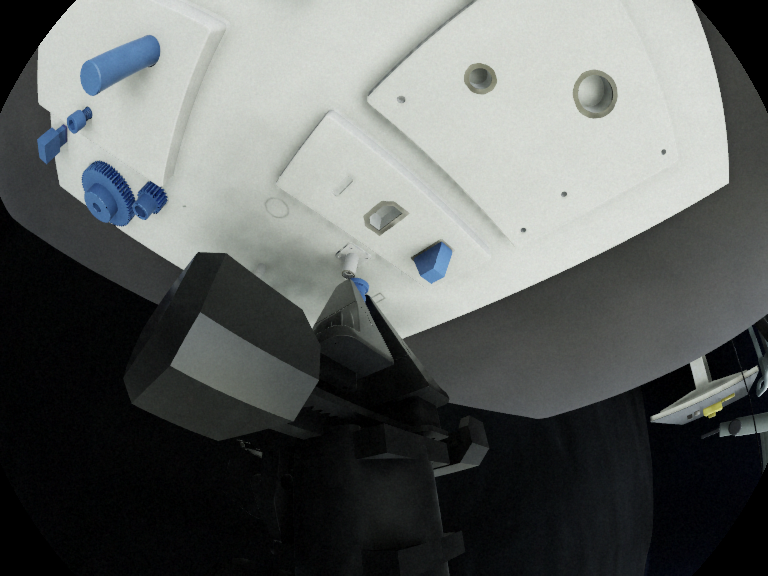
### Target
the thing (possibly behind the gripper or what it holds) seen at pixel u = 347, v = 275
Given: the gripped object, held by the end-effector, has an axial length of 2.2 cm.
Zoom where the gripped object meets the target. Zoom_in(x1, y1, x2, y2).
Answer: zoom_in(310, 240, 410, 340)
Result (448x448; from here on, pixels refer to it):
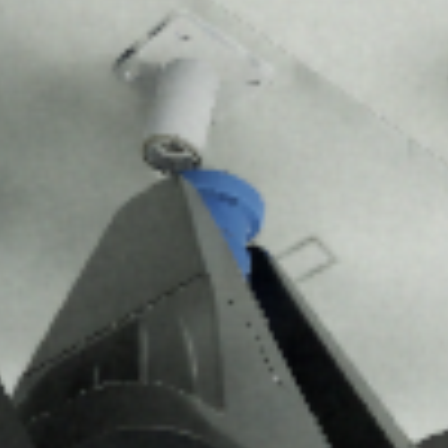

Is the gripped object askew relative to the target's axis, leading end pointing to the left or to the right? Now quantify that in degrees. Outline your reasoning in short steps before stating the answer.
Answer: Leading end at (214, 198)
10 mm back along its center line: (200, 259)
If it were straight, that would be at (200, 258)
The difference has a component of 0.5 px to the left
At about 7.52 px/mm, that's 0.5 / 7.52 = 0.1 mm
Its rear end leans asin(0.1 / 10) = 1° that way, so its leading end points to the right
=> Right, 1°

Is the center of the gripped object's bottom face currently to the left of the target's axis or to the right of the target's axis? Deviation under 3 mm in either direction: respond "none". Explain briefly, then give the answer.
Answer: Leading end at (214, 198), target at (169, 157)
Gap along the axis ≈ 3.1 mm
Pushed straight on, it lands at (218, 180)
Its miss has a component of 52.8 px to the right
Scale that way ≈ 7.25 px/mm
Offset = 52.8 / 7.25 = 7.3 mm
=> Right

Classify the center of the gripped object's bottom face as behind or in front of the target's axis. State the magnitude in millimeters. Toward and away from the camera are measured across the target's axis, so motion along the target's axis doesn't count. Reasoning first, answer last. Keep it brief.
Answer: Leading end at (214, 198), target at (169, 157)
Gap along the axis ≈ 3.1 mm
Pushed straight on, it lands at (218, 180)
Its miss has a component of 11.6 px away from the viewer
Scale that way ≈ 4.38 px/mm
Offset = 11.6 / 4.38 = 2.6 mm
=> Behind, 2.6 mm

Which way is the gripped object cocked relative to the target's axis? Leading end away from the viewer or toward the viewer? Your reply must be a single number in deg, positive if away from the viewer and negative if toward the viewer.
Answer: -2

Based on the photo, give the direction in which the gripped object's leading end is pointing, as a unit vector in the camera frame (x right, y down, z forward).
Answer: [0.14, -0.81, 0.57]

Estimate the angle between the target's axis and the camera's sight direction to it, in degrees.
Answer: 53°
